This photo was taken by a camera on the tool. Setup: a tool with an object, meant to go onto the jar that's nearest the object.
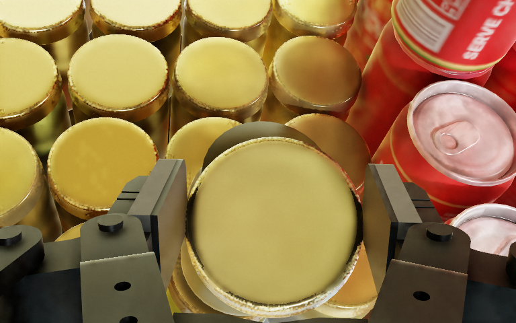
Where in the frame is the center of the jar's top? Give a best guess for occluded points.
x=269, y=176
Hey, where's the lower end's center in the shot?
x=273, y=227
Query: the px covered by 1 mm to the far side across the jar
2.7
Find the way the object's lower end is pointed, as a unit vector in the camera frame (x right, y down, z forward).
[0.02, 0.34, 0.94]
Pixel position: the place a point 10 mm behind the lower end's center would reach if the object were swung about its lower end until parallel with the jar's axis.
x=280, y=212
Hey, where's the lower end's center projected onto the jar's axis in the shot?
x=272, y=165
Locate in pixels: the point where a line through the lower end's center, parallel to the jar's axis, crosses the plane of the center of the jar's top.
x=269, y=237
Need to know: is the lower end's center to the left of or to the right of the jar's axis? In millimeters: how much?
right, 6.8 mm
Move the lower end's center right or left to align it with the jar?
left
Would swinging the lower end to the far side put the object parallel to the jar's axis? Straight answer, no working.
no
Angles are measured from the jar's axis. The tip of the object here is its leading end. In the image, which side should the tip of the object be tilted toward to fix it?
Left
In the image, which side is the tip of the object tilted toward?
Right
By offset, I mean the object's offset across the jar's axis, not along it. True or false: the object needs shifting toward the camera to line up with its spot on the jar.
False
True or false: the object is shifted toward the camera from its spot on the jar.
True
